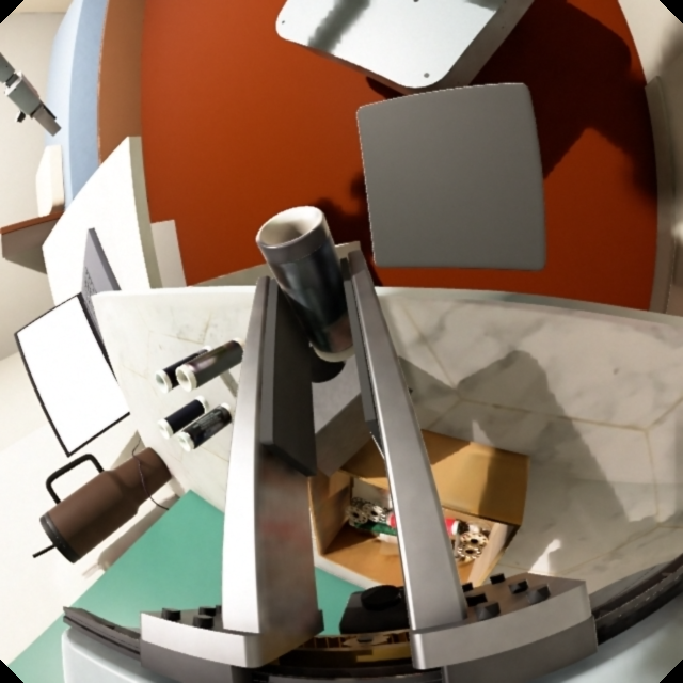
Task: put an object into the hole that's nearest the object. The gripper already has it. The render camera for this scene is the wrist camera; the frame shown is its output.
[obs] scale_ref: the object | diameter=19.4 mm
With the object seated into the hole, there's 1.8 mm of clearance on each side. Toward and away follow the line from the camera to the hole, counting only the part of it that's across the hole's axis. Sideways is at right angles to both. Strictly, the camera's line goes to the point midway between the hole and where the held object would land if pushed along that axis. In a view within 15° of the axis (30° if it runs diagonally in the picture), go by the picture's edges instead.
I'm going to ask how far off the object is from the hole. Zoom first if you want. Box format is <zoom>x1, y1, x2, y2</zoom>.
<zoom>180, 110, 530, 460</zoom>
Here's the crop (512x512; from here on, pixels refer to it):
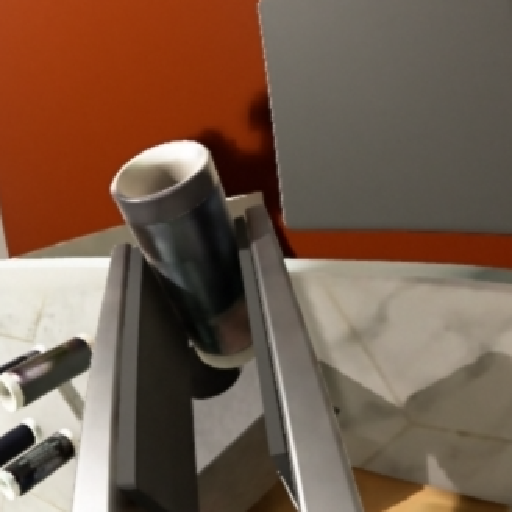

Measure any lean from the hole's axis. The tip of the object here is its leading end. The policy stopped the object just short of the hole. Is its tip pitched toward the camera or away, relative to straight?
Its tip is pitched away from the camera.

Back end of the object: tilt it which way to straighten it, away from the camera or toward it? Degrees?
Away from the camera, 2°

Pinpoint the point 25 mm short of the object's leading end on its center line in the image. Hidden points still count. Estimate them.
[202, 269]

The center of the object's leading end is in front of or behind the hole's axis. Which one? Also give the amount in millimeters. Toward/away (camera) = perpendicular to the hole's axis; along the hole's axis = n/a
In front, 14 mm

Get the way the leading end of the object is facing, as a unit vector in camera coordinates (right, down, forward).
[0.25, 0.59, 0.77]

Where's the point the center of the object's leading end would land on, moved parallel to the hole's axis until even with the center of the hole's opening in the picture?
[252, 385]

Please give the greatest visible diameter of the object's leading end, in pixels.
75 px

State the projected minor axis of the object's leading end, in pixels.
58 px

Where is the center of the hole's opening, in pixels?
[207, 367]
